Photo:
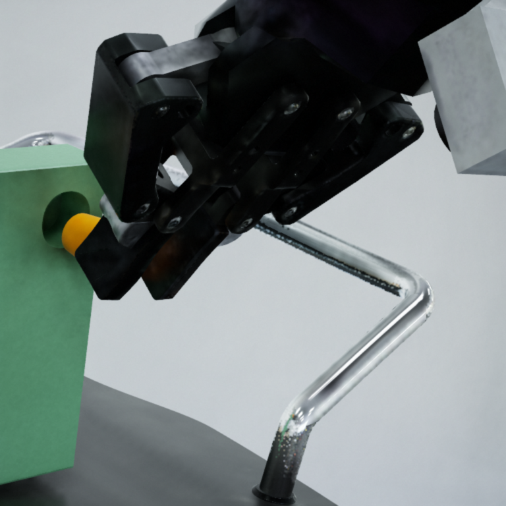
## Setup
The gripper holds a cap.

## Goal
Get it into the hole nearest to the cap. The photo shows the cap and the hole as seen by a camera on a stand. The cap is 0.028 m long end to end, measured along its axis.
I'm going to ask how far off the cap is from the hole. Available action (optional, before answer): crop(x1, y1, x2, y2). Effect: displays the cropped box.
crop(0, 170, 130, 300)
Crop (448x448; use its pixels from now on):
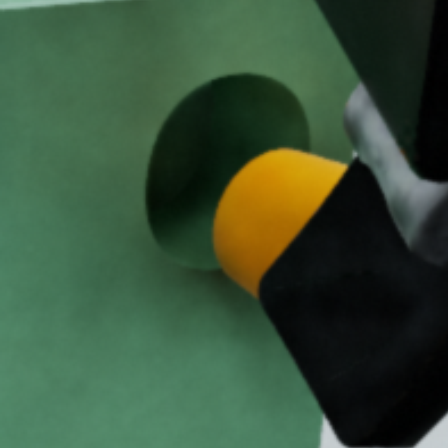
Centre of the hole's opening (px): (228, 171)
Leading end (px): (268, 216)
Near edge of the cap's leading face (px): (219, 193)
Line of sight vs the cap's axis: 44°
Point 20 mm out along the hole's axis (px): (350, 230)
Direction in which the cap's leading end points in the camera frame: [-0.69, -0.32, 0.65]
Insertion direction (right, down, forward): [-0.68, -0.30, 0.67]
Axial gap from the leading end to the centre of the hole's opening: 0.002 m
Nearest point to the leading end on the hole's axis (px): (242, 178)
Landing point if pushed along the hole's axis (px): (255, 210)

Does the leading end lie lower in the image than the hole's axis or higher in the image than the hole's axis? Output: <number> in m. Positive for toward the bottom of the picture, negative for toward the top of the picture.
0.002

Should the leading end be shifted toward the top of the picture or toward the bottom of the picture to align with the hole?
Up

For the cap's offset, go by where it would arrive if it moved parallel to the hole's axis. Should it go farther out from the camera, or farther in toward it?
Farther in toward the camera, 6 mm.

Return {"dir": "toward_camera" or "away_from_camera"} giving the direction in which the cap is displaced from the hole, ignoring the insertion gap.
{"dir": "away_from_camera"}

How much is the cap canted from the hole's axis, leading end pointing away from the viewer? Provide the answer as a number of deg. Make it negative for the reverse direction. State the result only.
-1
